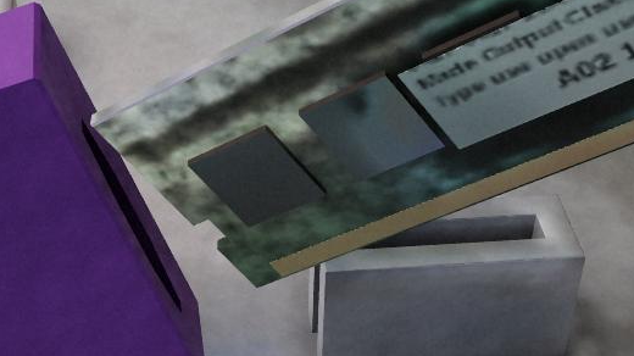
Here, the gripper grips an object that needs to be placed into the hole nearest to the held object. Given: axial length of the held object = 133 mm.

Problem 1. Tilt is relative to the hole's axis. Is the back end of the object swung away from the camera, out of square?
No
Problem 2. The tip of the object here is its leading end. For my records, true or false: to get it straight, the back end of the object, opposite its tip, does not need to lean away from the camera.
False
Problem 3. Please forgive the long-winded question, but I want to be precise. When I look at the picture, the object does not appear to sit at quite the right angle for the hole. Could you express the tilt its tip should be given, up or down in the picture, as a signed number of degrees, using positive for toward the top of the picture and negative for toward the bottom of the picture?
+6°
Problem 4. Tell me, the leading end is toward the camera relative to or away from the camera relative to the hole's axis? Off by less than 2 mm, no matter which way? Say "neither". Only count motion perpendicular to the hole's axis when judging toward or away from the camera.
Toward
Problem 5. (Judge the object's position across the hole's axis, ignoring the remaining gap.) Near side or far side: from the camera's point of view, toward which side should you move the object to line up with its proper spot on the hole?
Far side
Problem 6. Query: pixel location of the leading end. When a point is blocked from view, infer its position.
(177, 205)
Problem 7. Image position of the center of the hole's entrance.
(134, 221)
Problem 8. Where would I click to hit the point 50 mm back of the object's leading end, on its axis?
(610, 16)
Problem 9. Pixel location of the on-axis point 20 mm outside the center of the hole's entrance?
(296, 173)
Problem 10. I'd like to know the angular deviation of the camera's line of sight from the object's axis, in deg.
62°
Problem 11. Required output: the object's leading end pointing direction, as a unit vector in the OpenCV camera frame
[-0.75, 0.41, 0.52]
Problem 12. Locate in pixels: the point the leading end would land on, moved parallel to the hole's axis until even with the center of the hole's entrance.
(119, 222)
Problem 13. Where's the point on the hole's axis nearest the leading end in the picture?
(190, 204)
